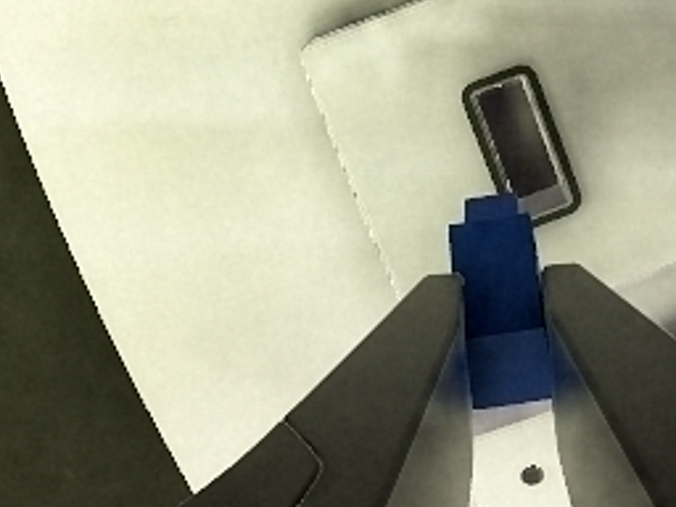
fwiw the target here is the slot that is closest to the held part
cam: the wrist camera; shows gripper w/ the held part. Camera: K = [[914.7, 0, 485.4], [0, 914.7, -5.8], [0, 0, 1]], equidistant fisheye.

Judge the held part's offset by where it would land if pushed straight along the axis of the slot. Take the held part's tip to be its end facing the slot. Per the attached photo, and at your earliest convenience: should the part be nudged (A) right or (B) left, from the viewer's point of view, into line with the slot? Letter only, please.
A

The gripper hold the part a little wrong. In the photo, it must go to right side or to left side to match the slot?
Right side

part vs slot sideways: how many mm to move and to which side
6.9 mm, right

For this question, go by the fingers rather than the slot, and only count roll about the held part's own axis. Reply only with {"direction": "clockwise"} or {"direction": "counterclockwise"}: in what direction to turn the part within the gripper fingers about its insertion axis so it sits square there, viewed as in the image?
{"direction": "clockwise"}

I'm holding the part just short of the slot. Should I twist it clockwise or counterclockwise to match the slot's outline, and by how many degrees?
Counterclockwise, 10 degrees.

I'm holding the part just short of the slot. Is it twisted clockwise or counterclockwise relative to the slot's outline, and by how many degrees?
Clockwise, 10 degrees.

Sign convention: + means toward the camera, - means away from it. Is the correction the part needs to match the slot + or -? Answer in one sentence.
The correction is +.

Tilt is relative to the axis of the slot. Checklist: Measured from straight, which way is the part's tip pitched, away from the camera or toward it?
The tip is pitched 9° toward the camera.

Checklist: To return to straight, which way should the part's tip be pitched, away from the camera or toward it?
The tip should be pitched 9° away from the camera.

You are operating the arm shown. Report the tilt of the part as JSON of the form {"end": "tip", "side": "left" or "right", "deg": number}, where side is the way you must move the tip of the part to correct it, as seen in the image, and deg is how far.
{"end": "tip", "side": "left", "deg": 5}
